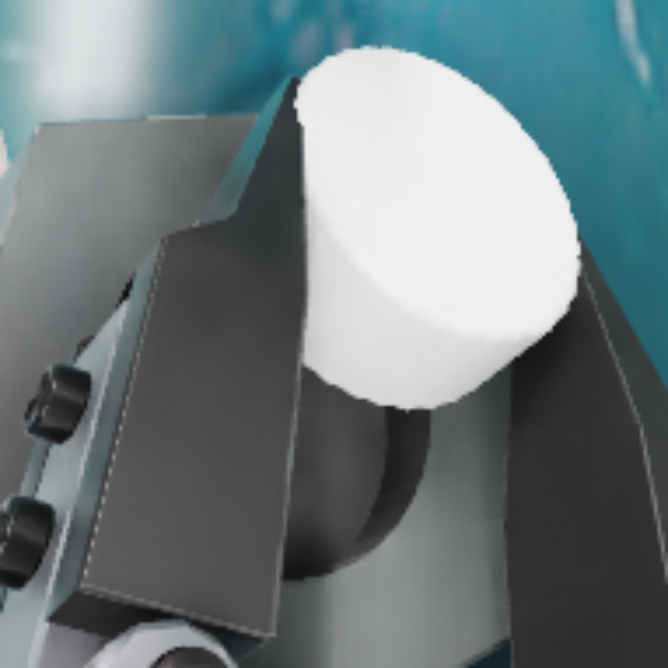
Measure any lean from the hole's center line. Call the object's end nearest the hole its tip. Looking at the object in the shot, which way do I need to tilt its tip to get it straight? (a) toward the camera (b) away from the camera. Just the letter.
b
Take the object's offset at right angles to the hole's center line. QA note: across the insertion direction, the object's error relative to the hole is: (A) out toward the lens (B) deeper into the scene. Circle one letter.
B
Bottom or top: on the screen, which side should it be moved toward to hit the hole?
bottom
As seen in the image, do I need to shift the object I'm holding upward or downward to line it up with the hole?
downward
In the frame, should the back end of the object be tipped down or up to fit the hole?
down
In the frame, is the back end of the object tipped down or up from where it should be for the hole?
up
